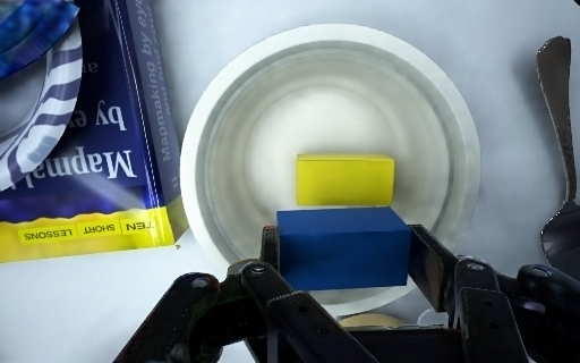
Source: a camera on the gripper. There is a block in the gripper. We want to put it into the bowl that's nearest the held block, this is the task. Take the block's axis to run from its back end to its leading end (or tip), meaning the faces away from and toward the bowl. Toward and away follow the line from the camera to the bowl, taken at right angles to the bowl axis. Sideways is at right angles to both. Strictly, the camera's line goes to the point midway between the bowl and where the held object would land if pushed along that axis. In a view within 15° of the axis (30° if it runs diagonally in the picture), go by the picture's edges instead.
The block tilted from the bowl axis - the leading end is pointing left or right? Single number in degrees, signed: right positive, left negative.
-1.3
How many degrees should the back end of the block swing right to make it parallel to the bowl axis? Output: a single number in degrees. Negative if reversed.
-1.3
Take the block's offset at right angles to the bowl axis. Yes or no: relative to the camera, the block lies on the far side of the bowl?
Yes
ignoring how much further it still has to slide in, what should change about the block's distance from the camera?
make it closer
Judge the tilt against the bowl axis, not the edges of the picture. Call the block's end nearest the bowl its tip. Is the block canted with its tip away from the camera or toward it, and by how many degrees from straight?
Tip toward the camera, 5.6°
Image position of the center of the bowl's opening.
(331, 181)
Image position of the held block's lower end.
(333, 233)
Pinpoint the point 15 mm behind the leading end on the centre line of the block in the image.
(339, 247)
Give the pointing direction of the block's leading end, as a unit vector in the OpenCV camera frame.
[-0.07, -0.29, 0.95]
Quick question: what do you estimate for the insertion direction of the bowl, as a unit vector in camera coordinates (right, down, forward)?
[-0.01, -0.21, 0.98]
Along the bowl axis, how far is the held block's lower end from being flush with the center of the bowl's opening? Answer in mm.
Can't tell exactly when looking along the axis: probably 0 to 16 mm. A look from the side would settle it.
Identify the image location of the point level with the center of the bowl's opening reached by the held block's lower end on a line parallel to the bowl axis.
(331, 229)
